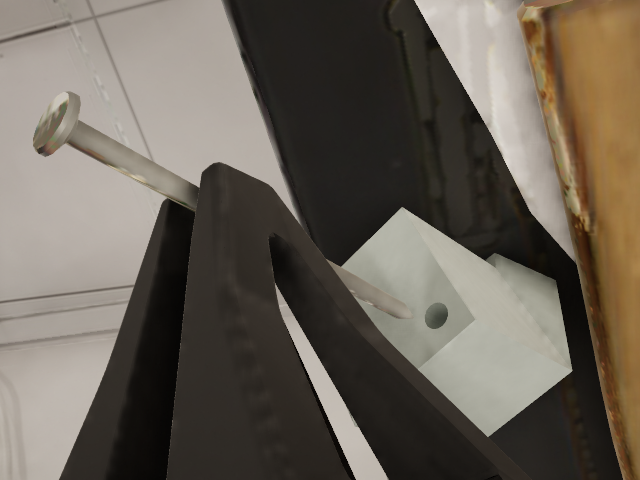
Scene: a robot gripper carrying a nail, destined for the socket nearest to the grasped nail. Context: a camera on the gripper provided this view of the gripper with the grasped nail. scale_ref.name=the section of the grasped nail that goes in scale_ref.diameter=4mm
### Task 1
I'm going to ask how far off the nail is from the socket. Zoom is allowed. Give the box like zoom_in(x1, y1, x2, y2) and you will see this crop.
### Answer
zoom_in(310, 220, 480, 390)
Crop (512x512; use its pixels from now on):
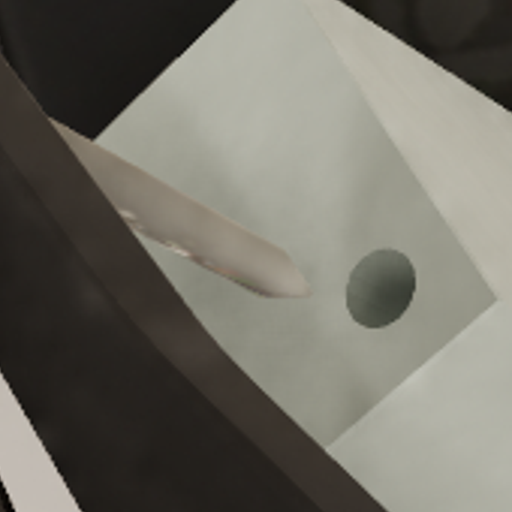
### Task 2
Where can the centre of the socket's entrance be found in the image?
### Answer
(380, 288)
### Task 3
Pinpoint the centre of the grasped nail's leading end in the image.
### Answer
(307, 293)
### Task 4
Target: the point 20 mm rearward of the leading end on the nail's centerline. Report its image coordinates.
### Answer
(137, 200)
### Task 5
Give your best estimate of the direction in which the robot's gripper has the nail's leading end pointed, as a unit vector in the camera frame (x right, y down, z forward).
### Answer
[0.66, 0.39, 0.64]
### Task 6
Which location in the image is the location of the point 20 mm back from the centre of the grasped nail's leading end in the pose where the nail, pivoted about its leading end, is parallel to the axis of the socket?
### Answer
(134, 209)
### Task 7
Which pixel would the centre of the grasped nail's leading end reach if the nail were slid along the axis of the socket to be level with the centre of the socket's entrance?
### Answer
(337, 307)
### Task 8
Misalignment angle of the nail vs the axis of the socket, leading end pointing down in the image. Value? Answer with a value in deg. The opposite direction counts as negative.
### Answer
2
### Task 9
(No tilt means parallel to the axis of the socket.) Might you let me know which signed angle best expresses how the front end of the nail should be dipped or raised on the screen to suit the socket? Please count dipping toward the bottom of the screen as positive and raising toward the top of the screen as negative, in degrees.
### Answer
-2°
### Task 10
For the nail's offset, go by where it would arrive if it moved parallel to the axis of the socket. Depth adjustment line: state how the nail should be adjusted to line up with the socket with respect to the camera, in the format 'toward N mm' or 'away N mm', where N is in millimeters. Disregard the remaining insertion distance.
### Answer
toward 2.8 mm
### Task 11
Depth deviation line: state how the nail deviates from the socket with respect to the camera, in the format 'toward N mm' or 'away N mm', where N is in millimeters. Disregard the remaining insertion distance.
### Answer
away 2.8 mm
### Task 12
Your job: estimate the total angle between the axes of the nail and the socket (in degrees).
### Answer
2°
